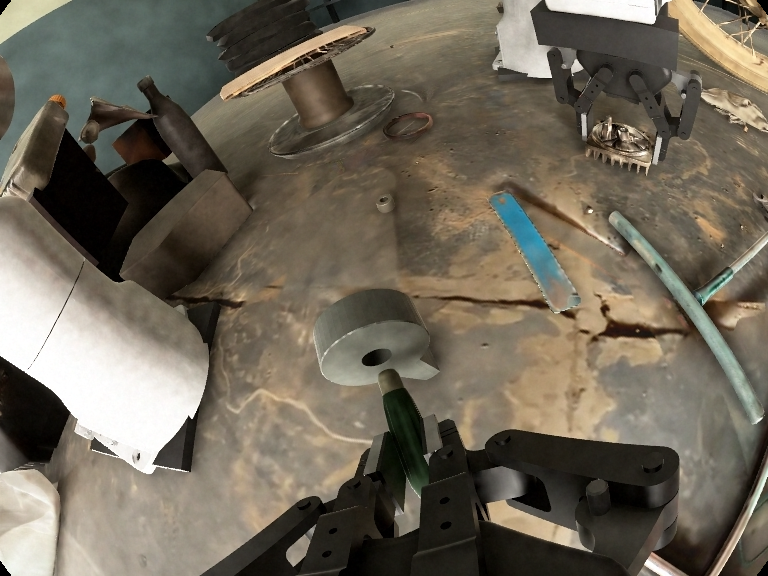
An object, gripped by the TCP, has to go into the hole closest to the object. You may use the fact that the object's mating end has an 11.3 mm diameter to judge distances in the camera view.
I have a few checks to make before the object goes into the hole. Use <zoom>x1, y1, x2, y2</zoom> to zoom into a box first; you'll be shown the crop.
<zoom>320, 320, 470, 470</zoom>
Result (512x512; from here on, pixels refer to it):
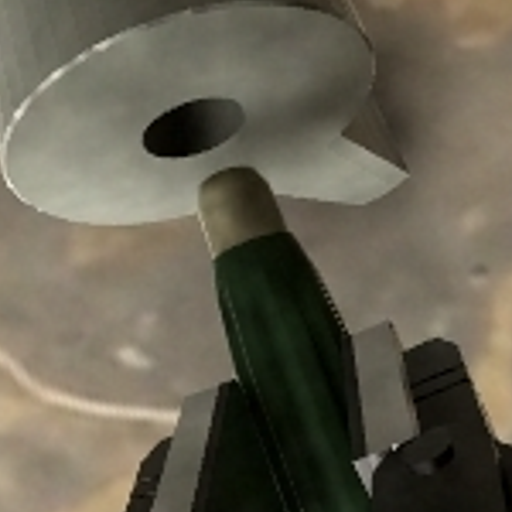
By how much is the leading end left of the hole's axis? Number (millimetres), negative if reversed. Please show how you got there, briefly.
Leading end at (224, 173), hole at (194, 128)
Gap along the axis ≈ 7.6 mm
Pushed straight in, it lands at (209, 130)
Its miss has a component of 13.8 px right
Scale that way ≈ 6.76 px/mm
Offset = 13.8 / 6.76 = 2.0 mm
=> -2.0
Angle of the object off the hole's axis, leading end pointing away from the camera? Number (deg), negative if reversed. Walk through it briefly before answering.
Leading end at (224, 173)
30 mm back along its center line: (296, 364)
If it were straight, that would be at (293, 358)
The difference has a component of 7.8 px away from the camera
At about 2.04 px/mm, that's 7.8 / 2.04 = 3.8 mm
Its back end leans asin(3.8 / 30) = 7° that way, so its leading end points toward the camera
=> -7
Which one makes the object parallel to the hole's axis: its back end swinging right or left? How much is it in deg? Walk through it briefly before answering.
Leading end at (224, 173)
30 mm back along its center line: (296, 364)
If it were straight, that would be at (293, 358)
The difference has a component of 1.3 px right
At about 7.46 px/mm, that's 1.3 / 7.46 = 0.2 mm
Its back end leans asin(0.2 / 30) = 0° that way
=> 0°
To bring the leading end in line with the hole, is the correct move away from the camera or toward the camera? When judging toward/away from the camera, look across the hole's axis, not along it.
Toward
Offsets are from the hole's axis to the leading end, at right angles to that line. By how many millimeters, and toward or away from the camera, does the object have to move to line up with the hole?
2.0 mm toward the camera.
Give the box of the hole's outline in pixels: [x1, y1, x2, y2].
[141, 97, 245, 158]
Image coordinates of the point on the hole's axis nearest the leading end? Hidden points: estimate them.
(209, 172)
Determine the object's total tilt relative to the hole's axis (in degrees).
7
